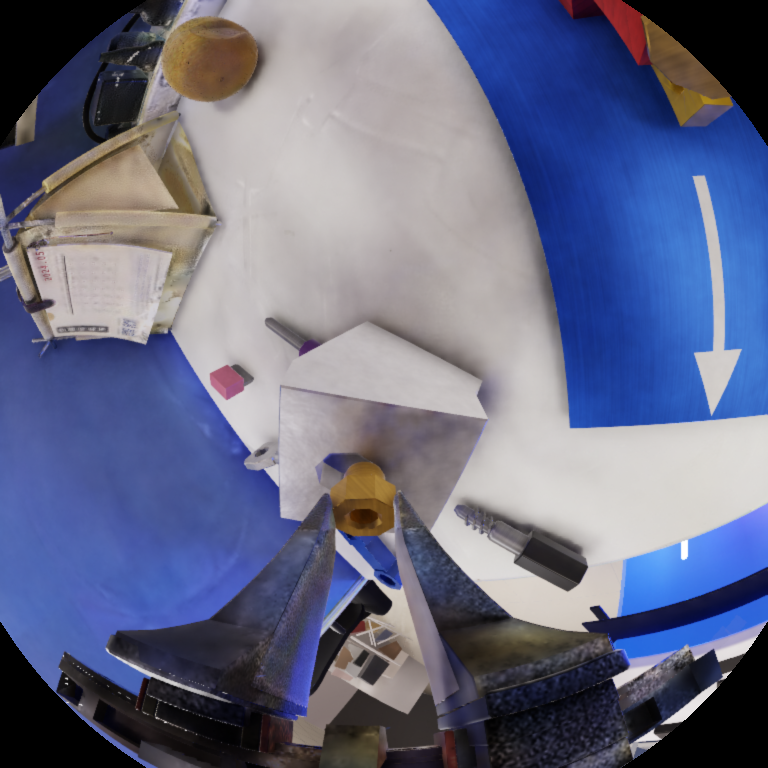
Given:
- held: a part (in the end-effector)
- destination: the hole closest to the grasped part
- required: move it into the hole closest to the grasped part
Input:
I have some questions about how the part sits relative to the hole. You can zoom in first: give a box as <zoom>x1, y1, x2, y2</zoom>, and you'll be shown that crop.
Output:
<zoom>270, 390, 450, 570</zoom>
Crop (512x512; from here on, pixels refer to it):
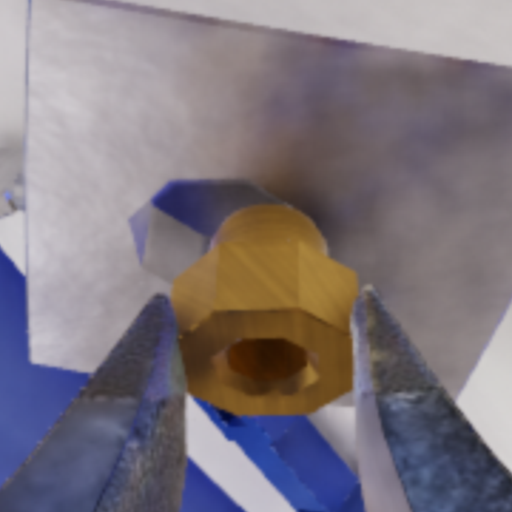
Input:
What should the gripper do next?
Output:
Move the part 6.8 mm left and 2.1 mm farther from the camera. Then guide it straight in.
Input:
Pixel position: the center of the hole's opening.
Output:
[219, 242]
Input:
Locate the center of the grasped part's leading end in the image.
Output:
[268, 237]
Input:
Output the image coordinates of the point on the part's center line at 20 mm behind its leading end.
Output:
[266, 355]
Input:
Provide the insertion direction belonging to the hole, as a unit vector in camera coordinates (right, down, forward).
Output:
[-0.02, -0.49, 0.87]
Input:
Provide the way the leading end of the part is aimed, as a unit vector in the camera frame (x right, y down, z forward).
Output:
[-0.03, -0.51, 0.86]
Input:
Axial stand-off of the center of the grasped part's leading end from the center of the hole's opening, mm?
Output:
0.4 mm
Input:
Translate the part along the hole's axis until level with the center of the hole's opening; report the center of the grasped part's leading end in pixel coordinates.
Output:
[269, 235]
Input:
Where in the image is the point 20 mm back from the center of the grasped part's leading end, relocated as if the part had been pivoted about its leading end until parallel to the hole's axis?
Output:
[265, 353]
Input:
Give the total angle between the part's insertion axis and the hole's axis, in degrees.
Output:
1 degree
